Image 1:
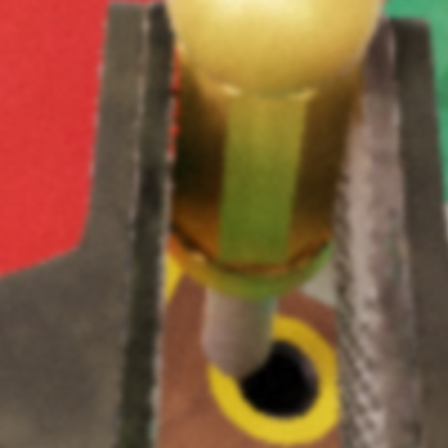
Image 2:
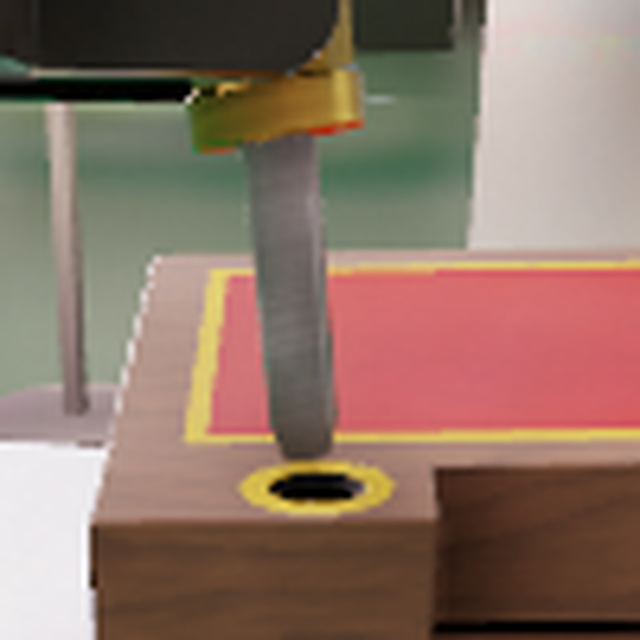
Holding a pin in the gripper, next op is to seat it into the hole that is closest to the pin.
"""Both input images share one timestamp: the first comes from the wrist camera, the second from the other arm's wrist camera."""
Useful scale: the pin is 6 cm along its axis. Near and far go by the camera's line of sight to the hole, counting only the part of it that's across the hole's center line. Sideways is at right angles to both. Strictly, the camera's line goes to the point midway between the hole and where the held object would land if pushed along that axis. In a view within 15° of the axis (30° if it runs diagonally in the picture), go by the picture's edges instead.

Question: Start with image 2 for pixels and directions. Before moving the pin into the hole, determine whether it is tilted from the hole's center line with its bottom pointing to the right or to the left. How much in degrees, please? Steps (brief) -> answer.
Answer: Bottom at (307, 458)
20 mm back along its center line: (283, 196)
If it were straight, that would be at (314, 199)
The difference has a component of 31.4 px to the left
At about 12.42 px/mm, that's 31.4 / 12.42 = 2.5 mm
Its upper end leans asin(2.5 / 20) = 7° that way, so its bottom points to the right
So: right, 7 degrees
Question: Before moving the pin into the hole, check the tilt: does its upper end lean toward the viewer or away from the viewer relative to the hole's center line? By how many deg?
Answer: away, 12 degrees
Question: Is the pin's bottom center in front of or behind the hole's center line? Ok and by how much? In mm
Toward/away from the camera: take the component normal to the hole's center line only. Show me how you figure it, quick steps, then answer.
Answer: Image 2: bottom at (307, 458), hole at (316, 487)
Image 1: bottom at (235, 358), hole at (277, 378)
Let g be the gap along the axis, d the offset away from image 2's camera, and s the offset to the right in image 2
s ≈ -0.9 mm
In image 2 it looks 2.3 mm out along the axis: 0.95 g + 0.32 d = 2.3
In image 1 it looks -4.1 mm across the axis (right is positive): -0.99 d - 0.14 s = -4.1
Solving: g = 1.0 mm, d = 4.3 mm
So: behind, 4.3 mm
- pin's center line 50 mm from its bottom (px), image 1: (270, 19)
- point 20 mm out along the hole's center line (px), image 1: (351, 265)
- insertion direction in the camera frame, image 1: [-0.27, 0.57, 0.77]
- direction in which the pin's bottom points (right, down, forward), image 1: [-0.03, 0.56, 0.83]
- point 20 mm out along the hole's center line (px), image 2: (324, 225)
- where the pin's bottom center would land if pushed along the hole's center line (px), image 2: (306, 470)
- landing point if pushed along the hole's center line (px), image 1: (232, 363)
